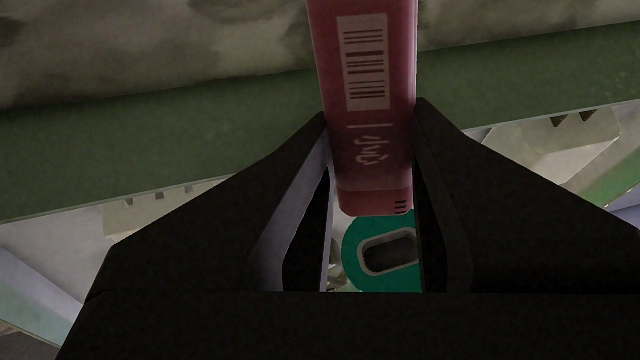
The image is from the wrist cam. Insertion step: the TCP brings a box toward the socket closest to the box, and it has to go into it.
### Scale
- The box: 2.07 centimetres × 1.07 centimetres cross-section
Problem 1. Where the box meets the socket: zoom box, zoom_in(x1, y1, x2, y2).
zoom_in(210, 0, 570, 360)
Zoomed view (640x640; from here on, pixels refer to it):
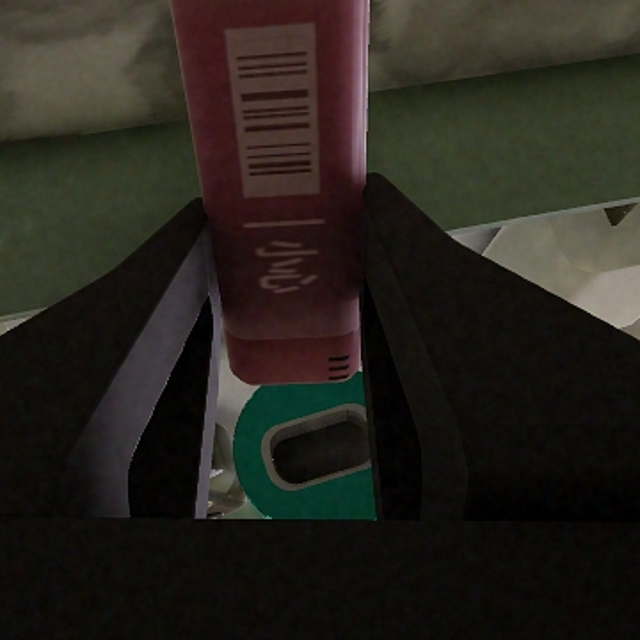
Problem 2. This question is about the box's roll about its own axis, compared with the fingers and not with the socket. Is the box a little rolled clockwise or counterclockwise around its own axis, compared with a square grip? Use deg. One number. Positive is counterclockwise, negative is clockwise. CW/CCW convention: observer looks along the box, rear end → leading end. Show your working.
Across its leading end, its midline runs from (234, 365) to (357, 361)
Square in the fingers, that would run from (235, 364) to (357, 362)
So it's rolled about 2° counterclockwise
So: 2
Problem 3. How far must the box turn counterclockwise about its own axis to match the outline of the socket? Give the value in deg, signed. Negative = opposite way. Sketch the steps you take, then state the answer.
Across its leading end, its midline runs from (234, 365) to (357, 361)
Matched to the socket, that would run from (237, 379) to (354, 347)
So it's rolled about 16° clockwise
So: 16
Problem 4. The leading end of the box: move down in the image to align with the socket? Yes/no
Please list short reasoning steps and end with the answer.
Leading end at (295, 363), socket at (321, 446)
Gap along the axis ≈ 79.7 mm
Pushed straight in, it lands at (308, 472)
Its miss has a component of 25.3 px down in the image
Scale that way ≈ 4.23 px/mm
Offset = 25.3 / 4.23 = 6.0 mm
So: no
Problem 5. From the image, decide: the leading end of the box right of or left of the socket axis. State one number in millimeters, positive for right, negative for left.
-3.2
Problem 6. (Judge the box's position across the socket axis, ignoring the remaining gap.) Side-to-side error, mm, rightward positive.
-3.2 mm
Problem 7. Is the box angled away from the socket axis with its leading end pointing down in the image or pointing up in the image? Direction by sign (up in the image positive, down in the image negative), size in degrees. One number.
-16
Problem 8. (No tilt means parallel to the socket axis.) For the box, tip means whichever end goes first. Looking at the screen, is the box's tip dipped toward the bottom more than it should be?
Yes
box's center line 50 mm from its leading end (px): (278, 126)
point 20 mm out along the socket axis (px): (320, 424)
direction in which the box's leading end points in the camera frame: [0.12, 0.59, 0.80]
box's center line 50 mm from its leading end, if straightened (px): (279, 221)
